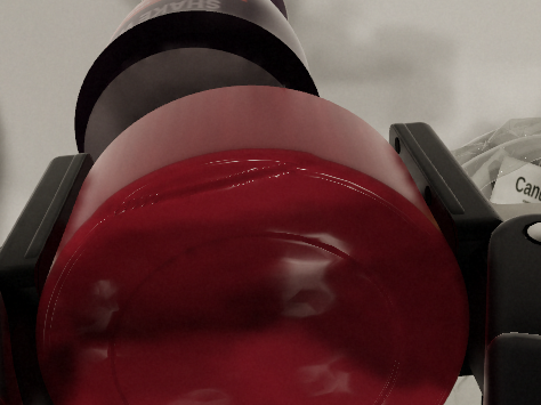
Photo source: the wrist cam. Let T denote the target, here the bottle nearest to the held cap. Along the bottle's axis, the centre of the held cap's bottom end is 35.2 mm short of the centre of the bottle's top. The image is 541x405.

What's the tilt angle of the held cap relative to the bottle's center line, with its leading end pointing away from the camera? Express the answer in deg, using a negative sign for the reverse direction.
-1
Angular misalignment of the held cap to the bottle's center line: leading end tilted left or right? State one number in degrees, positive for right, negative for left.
-1
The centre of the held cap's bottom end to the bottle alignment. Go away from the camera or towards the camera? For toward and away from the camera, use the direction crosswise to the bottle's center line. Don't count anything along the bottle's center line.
Away
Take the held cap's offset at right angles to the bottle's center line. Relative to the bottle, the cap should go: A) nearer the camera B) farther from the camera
B
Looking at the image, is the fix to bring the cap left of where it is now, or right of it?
The fix is to bring it left.
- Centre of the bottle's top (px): (197, 157)
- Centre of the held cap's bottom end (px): (249, 251)
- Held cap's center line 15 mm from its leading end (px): (254, 318)
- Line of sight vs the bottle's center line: 24°
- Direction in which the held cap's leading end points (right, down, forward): [-0.06, -0.40, 0.91]
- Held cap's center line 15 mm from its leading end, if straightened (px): (251, 317)
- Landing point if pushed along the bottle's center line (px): (246, 152)
